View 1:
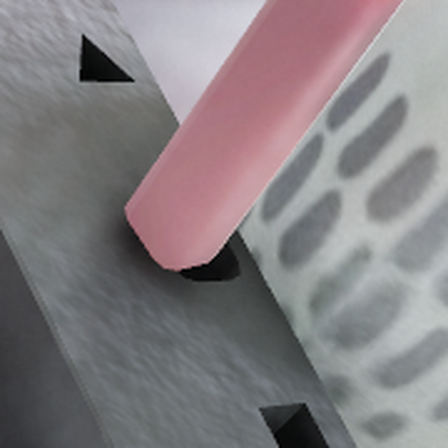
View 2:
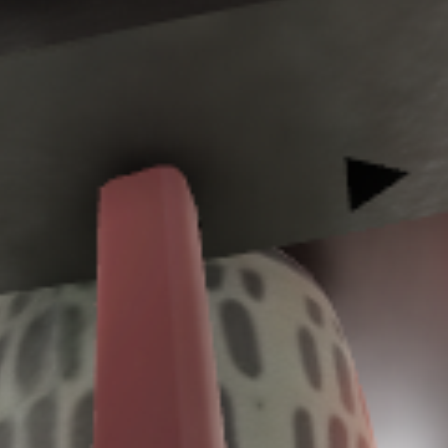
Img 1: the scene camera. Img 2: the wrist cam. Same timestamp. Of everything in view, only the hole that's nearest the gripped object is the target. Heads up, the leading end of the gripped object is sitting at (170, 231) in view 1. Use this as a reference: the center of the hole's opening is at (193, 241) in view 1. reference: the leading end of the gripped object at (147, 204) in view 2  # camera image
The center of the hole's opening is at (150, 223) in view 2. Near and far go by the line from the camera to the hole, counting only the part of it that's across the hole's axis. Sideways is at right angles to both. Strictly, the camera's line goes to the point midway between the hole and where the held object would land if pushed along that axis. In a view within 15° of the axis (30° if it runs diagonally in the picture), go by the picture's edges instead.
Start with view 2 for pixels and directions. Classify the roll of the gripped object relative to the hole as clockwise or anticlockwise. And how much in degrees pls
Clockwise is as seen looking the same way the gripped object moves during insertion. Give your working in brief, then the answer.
Across its leading end, its midline runs from (106, 216) to (190, 192)
Matched to the hole, that would run from (104, 212) to (191, 195)
So it's rolled about 6° anticlockwise
Answer: 6° anticlockwise
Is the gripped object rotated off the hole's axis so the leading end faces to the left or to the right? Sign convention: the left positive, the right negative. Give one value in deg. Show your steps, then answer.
Leading end at (147, 204)
50 mm back along its center line: (157, 402)
If it were straight, that would be at (160, 425)
The difference has a component of 1.8 px to the left
At about 6.91 px/mm, that's 1.8 / 6.91 = 0.3 mm
Its back end leans asin(0.3 / 50) = 0° that way
Answer: 0
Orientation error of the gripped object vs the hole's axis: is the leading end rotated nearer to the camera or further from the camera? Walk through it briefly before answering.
If it were straight, the gripped object would be seen about 41° from end-on
It's seen about 35° from end-on
Its back end leans 41 - 35 = 6° nearer to the camera, so its leading end points further from the camera
Answer: further
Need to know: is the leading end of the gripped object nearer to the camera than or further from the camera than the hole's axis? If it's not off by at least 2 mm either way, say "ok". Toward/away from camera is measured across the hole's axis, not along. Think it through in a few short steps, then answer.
View 2: leading end at (147, 204), hole at (150, 223)
View 1: leading end at (170, 231), hole at (193, 241)
Let g be the gap along the axis, d the offset away from view 2's camera, and s the offset to the right in view 2
s ≈ -0.4 mm
In view 2 it looks -3.7 mm out along the axis: 0.68 g + 0.74 d = -3.7
In view 1 it looks -4.4 mm across the axis (right is positive): 0.66 d - 0.75 s = -4.4
Solving: g = 2.3 mm, d = -7.1 mm
Answer: nearer
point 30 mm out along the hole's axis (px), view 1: (281, 140)
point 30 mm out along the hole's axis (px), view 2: (158, 342)
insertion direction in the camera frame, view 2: [-0.01, -0.55, 0.84]
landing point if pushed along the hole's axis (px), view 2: (147, 196)
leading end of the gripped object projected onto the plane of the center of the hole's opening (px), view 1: (163, 239)
